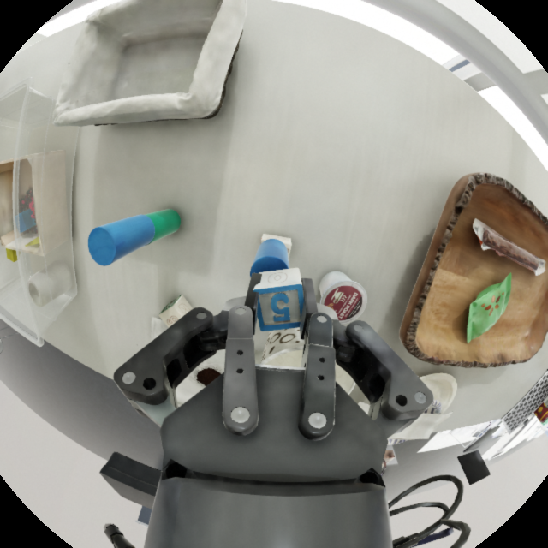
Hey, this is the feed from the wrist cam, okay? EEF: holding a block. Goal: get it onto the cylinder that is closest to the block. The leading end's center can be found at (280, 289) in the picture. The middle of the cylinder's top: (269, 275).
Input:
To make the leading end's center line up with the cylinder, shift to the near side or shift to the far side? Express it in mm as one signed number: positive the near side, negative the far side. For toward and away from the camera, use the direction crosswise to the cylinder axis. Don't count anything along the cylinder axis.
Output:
7.7
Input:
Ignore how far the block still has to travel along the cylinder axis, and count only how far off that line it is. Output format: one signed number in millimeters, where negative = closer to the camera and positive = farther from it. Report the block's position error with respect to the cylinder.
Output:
7.7
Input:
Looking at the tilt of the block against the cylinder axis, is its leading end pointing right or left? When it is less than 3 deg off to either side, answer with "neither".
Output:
neither
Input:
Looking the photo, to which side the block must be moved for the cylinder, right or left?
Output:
Left
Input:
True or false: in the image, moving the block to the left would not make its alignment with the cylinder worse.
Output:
True
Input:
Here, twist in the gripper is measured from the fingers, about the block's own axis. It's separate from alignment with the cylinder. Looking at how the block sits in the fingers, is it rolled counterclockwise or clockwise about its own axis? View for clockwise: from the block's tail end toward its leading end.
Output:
counterclockwise
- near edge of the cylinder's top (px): (270, 255)
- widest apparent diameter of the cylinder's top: 40 px
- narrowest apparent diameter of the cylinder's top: 37 px
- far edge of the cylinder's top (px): (268, 293)
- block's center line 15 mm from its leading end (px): (280, 298)
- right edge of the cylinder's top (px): (289, 276)
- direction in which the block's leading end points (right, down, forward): [0.03, -0.36, 0.93]
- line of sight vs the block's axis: 24.8 deg
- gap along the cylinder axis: 7.1 mm
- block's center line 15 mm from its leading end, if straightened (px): (280, 298)
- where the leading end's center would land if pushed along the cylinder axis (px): (280, 285)
